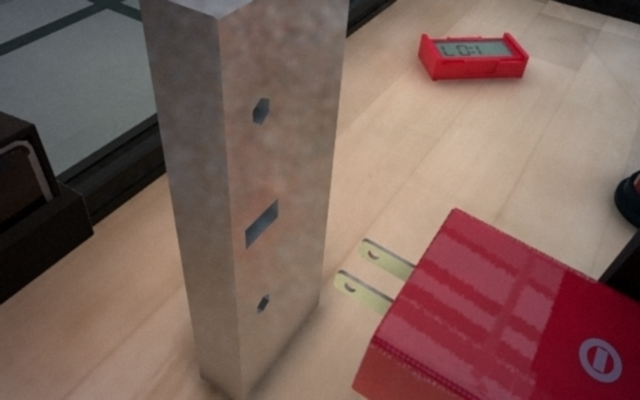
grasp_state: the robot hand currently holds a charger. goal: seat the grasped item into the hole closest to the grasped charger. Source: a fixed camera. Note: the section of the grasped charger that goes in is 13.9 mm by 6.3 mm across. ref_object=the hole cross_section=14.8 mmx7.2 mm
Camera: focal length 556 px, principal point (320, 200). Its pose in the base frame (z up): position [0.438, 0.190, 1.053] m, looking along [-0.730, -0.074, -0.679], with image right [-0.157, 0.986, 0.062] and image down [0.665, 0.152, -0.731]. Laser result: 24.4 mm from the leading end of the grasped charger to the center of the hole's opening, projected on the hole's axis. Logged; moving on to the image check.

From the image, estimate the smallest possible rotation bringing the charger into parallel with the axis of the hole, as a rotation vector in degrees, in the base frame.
[6, -2, 0]

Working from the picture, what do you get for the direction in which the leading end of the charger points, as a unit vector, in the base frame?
[-0.37, -0.92, 0.11]

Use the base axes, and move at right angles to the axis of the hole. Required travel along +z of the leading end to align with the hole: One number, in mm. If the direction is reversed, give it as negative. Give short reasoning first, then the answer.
Move toward the bottom of the picture ≈ 1.1 mm, along [0.72, -0.29, -0.63]
Move to the far side ≈ -3.6 mm, along [-0.58, 0.23, -0.78]
z: 1.1 × -0.63 + -3.6 × -0.78 = 2.1 mm
Final answer: 2.1

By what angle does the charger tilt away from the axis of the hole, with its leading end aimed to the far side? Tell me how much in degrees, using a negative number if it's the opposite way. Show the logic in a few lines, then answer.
If it were straight, the charger would be seen about 75° from end-on
It's seen about 80° from end-on
Its rear end leans 80 - 75 = 5° to the far side, so its leading end points to the near side
Final answer: -5

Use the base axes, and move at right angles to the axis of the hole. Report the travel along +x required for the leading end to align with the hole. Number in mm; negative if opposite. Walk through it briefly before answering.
Move toward the bottom of the picture ≈ 1.1 mm, along [0.72, -0.29, -0.63]
Move to the far side ≈ -3.6 mm, along [-0.58, 0.23, -0.78]
x: 1.1 × 0.72 + -3.6 × -0.58 = 2.9 mm
Final answer: 2.9

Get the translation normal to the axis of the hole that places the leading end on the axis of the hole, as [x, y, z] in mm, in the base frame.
[2.9, -1.2, 2.1]

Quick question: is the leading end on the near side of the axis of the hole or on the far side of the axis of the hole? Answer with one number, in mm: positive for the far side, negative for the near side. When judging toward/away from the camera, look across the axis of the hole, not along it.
3.6

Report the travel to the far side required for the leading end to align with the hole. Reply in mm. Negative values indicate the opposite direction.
-3.6

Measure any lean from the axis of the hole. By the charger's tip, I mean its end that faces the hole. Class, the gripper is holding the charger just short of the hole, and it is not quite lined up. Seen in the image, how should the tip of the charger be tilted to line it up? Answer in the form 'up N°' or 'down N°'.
down 4°
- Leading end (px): (348, 260)
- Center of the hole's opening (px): (262, 223)
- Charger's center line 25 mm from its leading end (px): (437, 312)
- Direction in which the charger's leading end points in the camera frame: [-0.84, -0.47, 0.27]
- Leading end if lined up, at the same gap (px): (343, 263)
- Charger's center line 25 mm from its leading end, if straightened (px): (439, 305)
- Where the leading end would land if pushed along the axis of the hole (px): (269, 222)
